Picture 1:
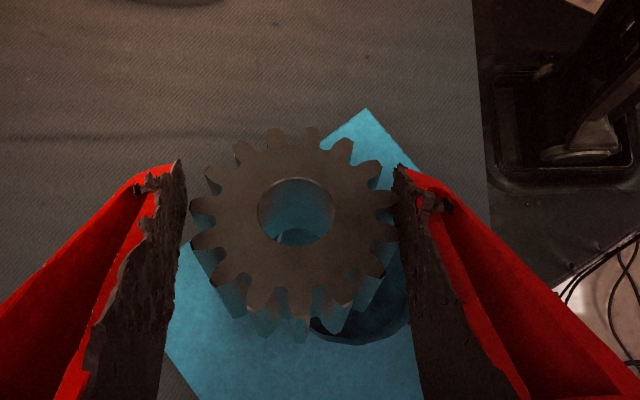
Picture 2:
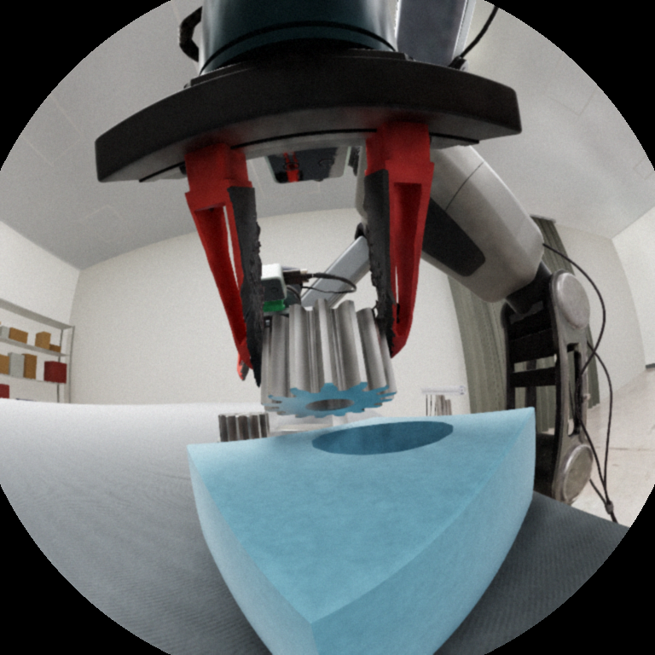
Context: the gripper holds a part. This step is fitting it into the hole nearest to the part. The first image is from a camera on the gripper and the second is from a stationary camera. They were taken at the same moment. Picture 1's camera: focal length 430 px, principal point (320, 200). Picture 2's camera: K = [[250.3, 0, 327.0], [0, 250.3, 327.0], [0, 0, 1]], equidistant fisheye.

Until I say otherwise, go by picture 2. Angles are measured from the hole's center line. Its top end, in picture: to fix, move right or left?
right

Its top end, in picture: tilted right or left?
left

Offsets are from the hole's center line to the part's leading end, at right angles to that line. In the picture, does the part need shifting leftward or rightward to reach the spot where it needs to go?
It needs shifting rightward.

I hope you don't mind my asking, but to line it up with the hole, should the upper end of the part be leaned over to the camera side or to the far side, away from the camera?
Camera side
